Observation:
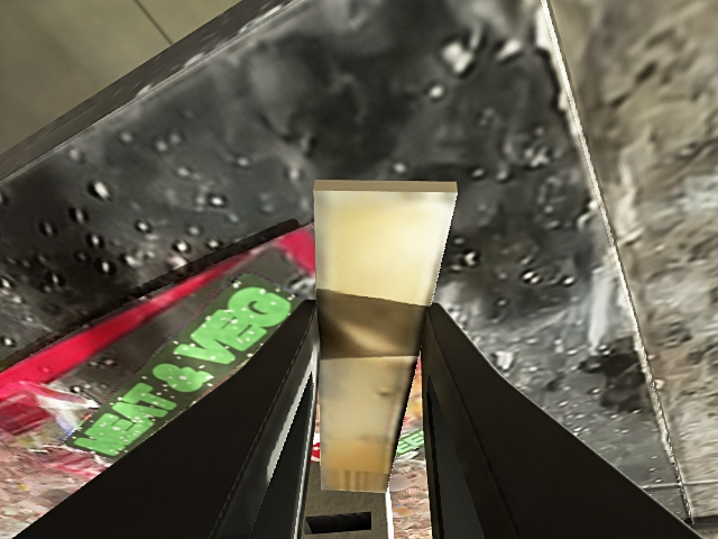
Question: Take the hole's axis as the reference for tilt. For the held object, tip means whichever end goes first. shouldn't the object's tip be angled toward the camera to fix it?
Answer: yes

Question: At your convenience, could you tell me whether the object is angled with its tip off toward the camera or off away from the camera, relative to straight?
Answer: Away

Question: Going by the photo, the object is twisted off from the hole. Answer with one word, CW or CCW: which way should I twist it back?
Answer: CCW

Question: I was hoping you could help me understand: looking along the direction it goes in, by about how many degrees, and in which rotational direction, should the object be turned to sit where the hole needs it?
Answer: 5° counterclockwise

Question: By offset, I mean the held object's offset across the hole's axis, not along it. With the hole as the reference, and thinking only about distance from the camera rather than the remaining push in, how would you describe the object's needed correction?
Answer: Further from the camera

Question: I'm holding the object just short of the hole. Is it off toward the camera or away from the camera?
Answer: It's off toward the camera.

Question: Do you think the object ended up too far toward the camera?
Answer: Yes

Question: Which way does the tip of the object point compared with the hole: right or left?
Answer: Left

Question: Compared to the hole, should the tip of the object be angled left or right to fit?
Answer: Right.

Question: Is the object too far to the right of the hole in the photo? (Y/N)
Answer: Y
